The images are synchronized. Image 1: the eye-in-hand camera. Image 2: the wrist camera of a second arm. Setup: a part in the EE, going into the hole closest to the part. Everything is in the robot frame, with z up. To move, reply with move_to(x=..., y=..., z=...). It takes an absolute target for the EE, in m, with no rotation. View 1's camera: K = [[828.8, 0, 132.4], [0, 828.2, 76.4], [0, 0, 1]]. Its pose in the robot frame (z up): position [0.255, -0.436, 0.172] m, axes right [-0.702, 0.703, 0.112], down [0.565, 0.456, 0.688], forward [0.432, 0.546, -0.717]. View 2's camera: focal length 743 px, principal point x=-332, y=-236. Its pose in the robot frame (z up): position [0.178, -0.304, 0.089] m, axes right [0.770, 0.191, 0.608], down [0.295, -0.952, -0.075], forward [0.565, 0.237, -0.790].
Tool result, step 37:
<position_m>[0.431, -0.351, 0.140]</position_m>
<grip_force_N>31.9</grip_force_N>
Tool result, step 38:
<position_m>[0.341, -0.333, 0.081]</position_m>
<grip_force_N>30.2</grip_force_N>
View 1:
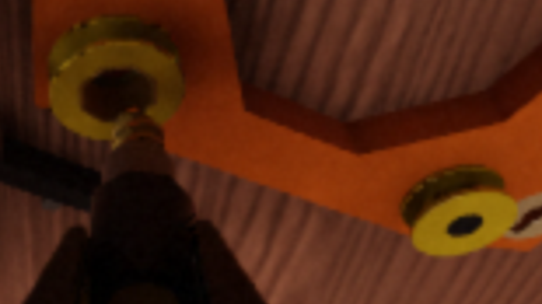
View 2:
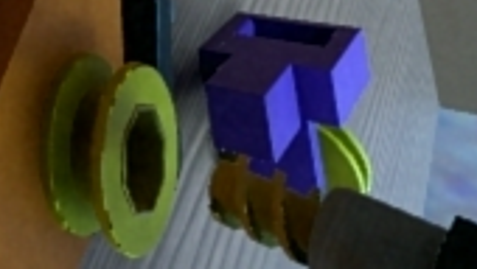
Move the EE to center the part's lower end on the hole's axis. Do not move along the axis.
move_to(x=0.345, y=-0.333, z=0.081)
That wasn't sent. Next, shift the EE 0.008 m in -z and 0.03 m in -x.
move_to(x=0.311, y=-0.333, z=0.073)
